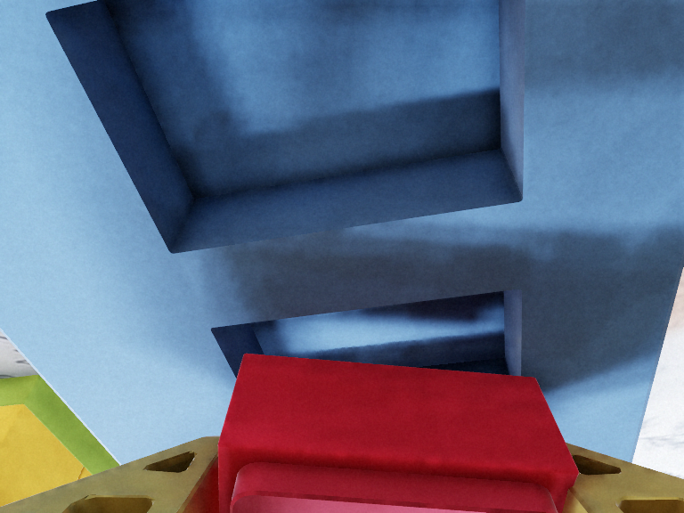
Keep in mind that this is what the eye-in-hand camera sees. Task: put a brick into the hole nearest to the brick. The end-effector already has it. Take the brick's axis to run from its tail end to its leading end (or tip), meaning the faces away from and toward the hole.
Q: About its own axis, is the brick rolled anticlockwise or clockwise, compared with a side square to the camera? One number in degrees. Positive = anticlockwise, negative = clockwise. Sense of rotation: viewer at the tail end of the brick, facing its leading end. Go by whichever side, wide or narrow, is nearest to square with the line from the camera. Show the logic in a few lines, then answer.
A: Across its leading end, its midline runs from x=242, y=425 to x=513, y=446
Square to the camera, that would run from x=244, y=442 to x=517, y=430
So it's rolled about 10° clockwise
Answer: -10

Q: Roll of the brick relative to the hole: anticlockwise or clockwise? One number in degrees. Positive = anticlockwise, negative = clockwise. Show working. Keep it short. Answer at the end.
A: Across its leading end, its midline runs from x=242, y=425 to x=513, y=446
Matched to the hole, that would run from x=248, y=454 to x=517, y=417
So it's rolled about 17° clockwise
Answer: -17

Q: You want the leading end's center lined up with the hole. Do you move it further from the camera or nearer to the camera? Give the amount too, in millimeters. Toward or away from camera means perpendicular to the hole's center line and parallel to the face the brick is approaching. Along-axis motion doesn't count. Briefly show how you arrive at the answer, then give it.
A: Leading end at x=379, y=436, hole at x=376, y=375
Gap along the axis ≈ 7.9 mm
Pushed straight in, it lands at x=377, y=398
Its miss has a component of 22.5 px further from the camera
Scale that way ≈ 3.35 px/mm
Offset = 22.5 / 3.35 = 6.7 mm
Answer: 6.7 mm nearer

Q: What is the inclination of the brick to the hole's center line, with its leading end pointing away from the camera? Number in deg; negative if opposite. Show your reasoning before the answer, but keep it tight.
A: If it were straight, the brick would be seen about 58° from end-on
It's seen about 46° from end-on
Its tail end leans 58 - 46 = 12° nearer to the camera, so its leading end points further from the camera
Answer: 12

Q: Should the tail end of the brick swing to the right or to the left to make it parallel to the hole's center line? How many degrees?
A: 1° left

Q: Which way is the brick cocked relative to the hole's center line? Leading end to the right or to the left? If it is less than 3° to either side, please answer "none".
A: none

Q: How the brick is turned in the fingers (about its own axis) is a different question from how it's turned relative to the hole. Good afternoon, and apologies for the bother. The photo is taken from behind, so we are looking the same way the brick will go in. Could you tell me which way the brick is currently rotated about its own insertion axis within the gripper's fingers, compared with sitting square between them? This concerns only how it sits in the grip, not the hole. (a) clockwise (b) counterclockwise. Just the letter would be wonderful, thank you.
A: a

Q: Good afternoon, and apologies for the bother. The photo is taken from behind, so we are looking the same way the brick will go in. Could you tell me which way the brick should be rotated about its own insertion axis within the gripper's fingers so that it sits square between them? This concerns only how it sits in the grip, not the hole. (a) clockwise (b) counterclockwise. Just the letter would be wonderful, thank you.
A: b

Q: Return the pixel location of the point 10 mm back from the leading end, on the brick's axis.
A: x=382, y=483

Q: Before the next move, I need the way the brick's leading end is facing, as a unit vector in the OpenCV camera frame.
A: [0.02, -0.46, 0.89]

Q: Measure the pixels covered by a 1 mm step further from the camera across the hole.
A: 3.5
